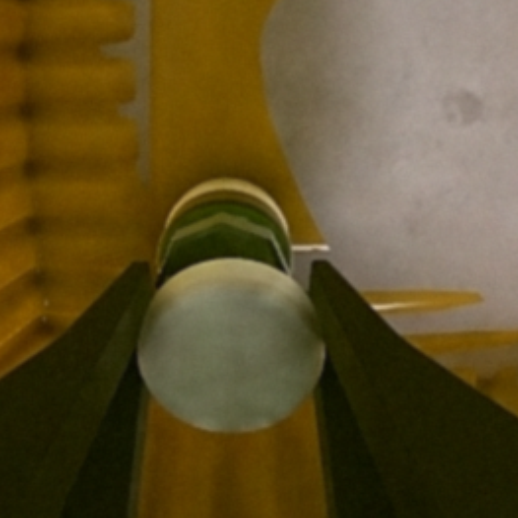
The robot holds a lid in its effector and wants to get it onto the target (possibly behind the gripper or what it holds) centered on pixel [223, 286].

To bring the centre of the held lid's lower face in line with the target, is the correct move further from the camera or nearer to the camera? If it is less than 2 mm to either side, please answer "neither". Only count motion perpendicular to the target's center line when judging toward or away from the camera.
nearer
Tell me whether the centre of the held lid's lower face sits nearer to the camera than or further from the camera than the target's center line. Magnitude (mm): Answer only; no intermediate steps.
further, 5 mm
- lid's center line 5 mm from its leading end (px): (231, 352)
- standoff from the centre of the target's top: 11 mm
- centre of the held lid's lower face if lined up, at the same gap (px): (222, 312)
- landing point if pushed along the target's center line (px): (231, 310)
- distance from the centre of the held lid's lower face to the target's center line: 6 mm
